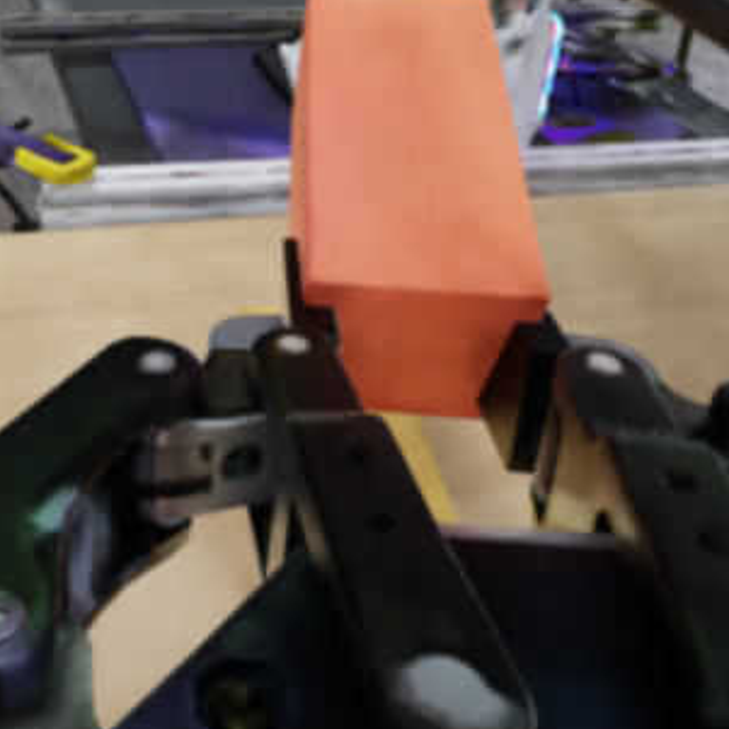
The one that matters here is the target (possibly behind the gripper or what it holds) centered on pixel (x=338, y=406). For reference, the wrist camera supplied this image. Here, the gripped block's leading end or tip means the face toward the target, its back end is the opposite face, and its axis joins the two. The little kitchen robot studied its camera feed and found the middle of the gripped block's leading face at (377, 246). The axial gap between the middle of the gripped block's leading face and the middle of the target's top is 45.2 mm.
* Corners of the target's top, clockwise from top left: (238, 302), (381, 308), (470, 544), (278, 543)
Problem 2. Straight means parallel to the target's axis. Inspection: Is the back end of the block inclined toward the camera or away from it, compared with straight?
The back end is inclined 17° toward the camera.
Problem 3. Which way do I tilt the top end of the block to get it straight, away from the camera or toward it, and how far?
Away from the camera, 17 degrees
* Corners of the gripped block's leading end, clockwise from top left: (291, 112), (449, 124), (493, 425), (282, 406)
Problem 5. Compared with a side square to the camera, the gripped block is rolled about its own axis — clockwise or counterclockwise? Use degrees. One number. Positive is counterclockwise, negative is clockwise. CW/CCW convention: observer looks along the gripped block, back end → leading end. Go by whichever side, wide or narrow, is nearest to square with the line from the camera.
13
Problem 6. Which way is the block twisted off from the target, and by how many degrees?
Clockwise, 8°
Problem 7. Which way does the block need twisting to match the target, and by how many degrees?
Counterclockwise, 8°
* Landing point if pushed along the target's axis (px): (338, 408)
